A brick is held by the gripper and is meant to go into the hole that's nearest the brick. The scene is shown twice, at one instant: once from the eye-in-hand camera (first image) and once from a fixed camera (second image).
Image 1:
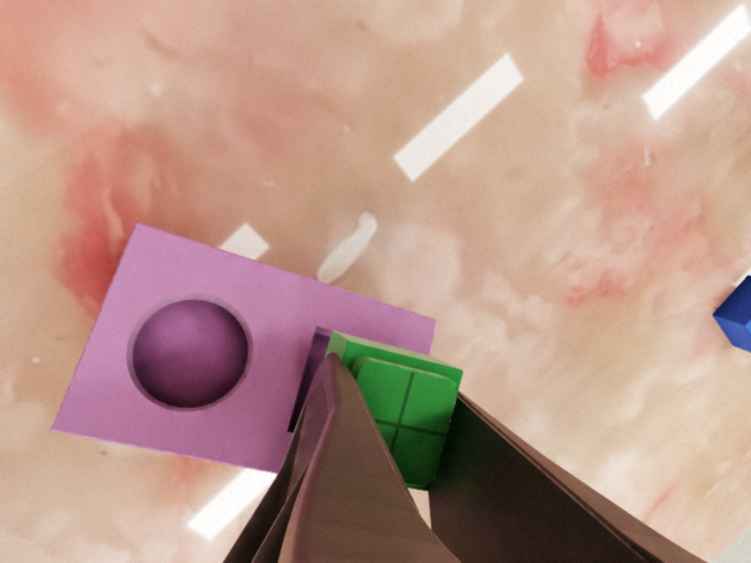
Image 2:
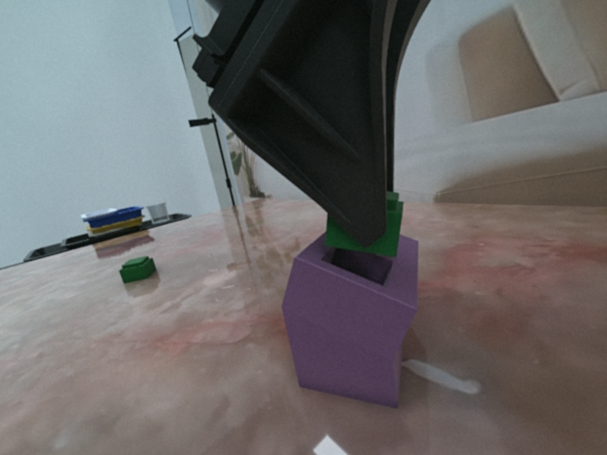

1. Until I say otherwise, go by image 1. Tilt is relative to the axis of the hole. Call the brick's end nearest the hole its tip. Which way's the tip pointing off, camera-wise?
Away from the camera.
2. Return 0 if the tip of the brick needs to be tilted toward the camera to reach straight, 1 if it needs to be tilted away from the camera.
0
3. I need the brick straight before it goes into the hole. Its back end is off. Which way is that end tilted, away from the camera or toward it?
Toward the camera.
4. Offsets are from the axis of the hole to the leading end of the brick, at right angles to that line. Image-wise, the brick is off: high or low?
Low
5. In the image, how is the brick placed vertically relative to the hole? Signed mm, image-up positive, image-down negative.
-1.0 mm
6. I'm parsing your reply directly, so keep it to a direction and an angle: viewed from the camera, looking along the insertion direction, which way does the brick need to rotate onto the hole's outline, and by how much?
clockwise 1.9°
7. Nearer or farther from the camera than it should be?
farther
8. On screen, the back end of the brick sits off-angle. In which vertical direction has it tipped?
Down
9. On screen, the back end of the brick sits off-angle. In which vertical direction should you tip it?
Up
